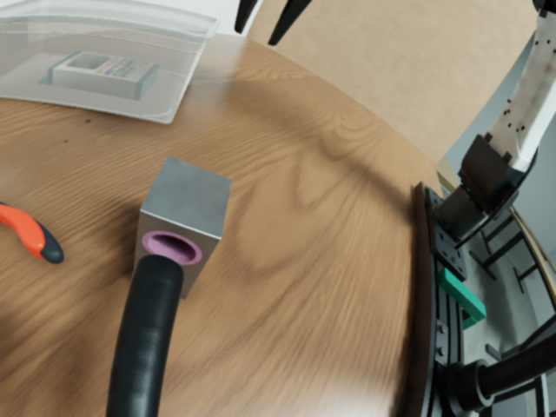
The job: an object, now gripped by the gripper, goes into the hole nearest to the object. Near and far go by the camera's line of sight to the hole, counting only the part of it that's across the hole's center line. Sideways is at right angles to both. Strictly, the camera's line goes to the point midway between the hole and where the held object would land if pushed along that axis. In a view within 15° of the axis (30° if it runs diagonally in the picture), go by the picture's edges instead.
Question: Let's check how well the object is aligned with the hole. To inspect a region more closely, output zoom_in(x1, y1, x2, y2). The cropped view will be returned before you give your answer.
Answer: zoom_in(10, 137, 290, 417)
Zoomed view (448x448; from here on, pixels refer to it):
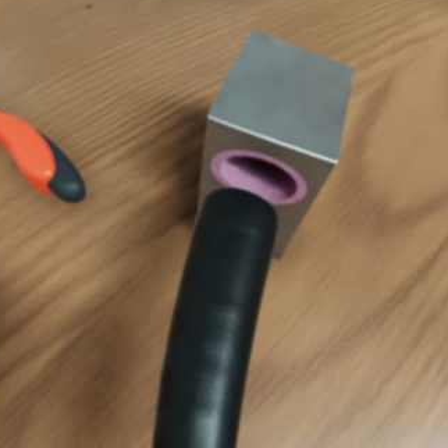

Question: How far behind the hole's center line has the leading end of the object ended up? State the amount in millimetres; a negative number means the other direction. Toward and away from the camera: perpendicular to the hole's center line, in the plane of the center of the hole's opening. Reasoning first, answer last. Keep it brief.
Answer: Leading end at [244, 201], hole at [258, 179]
Gap along the axis ≈ 9.1 mm
Pushed straight in, it lands at [253, 170]
Its miss has a component of 6.8 px toward the viewer
Scale that way ≈ 2.09 px/mm
Offset = 6.8 / 2.09 = 3.3 mm
So: -3.3
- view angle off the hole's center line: 58°
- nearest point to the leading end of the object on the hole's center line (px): [249, 209]
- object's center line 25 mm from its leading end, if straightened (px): [219, 298]
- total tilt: 1°
